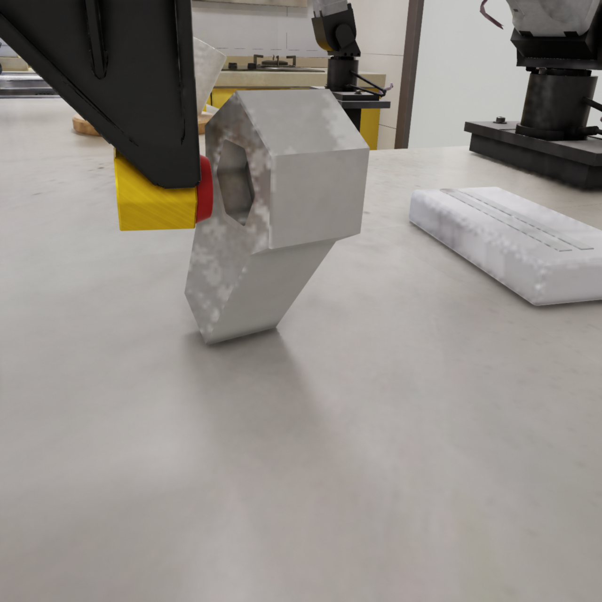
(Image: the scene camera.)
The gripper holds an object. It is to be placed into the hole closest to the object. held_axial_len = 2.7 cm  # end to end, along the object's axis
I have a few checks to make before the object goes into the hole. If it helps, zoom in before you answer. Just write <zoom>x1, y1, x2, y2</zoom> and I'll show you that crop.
<zoom>60, 80, 310, 330</zoom>
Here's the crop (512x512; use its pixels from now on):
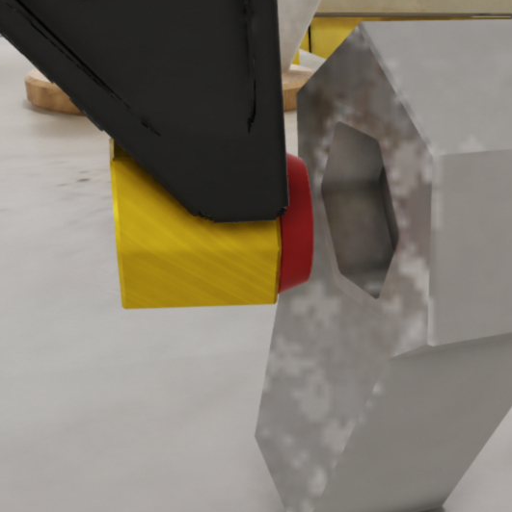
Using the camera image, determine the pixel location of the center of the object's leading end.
(304, 220)
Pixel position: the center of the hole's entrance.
(357, 210)
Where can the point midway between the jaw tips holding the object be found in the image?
(188, 221)
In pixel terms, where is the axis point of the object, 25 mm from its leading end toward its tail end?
(130, 222)
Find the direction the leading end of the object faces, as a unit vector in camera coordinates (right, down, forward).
[0.95, -0.07, 0.29]
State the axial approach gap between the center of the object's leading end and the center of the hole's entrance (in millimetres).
7 mm
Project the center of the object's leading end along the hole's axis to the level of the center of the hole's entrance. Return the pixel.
(346, 216)
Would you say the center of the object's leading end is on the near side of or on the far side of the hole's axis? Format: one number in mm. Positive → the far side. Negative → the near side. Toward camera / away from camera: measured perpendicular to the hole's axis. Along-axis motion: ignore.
4
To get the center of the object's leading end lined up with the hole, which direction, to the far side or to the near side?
Near side
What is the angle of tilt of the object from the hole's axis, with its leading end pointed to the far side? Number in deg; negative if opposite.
-13
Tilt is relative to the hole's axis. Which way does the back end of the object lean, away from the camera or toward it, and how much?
Away from the camera, 13 degrees.
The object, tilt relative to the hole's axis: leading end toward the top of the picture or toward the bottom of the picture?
Down
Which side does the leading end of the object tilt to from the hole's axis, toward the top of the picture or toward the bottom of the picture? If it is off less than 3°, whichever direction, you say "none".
Down
